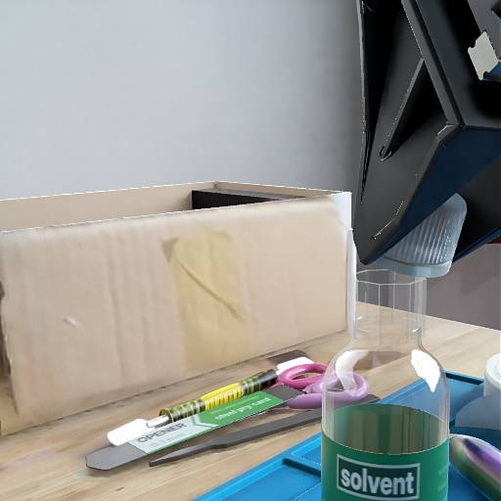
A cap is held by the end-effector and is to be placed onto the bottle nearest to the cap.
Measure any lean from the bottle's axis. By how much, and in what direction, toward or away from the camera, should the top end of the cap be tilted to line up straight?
10° away from the camera
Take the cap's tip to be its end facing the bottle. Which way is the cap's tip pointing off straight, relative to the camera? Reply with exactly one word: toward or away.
away
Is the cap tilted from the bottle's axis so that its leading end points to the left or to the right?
left
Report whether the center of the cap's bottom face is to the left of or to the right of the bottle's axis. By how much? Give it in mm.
right, 5.0 mm
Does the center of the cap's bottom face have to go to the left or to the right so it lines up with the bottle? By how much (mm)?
left, 5.0 mm
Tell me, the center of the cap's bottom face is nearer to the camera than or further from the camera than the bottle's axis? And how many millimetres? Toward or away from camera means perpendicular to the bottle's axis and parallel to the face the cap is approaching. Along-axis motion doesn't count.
nearer, 3.6 mm
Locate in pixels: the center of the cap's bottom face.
[402, 256]
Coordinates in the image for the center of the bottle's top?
[387, 276]
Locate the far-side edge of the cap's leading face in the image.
[404, 241]
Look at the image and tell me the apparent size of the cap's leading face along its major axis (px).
96 px
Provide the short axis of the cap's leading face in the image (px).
32 px
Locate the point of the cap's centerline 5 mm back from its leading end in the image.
[406, 243]
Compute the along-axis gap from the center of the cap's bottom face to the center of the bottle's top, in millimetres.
7.8 mm
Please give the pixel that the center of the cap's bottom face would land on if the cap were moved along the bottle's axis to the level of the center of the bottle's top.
[401, 279]
